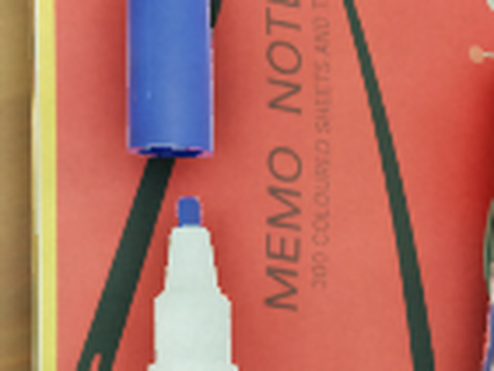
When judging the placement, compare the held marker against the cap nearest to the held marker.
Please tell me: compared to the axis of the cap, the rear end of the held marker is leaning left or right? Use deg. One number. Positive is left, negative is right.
-3

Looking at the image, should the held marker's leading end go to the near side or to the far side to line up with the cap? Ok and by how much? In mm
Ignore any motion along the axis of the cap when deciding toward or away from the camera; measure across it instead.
Hard to tell from this view: probably between 2.0 mm to the far side and 21.0 mm to the far side. A closer look or another angle would help.

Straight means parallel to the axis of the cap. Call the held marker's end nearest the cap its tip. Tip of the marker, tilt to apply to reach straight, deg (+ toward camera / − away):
14°

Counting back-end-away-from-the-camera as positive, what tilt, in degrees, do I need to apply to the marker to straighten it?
14 degrees

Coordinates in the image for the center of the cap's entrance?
(170, 152)

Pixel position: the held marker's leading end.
(188, 198)

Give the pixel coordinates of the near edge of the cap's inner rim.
(170, 147)

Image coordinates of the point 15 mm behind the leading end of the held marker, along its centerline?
(191, 283)

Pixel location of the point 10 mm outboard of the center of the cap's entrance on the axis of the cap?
(170, 206)

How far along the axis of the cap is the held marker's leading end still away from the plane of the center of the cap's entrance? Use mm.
9.2 mm

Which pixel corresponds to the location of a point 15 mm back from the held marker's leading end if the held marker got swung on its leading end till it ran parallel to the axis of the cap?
(186, 285)

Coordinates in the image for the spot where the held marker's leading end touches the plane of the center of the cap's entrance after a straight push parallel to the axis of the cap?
(188, 145)
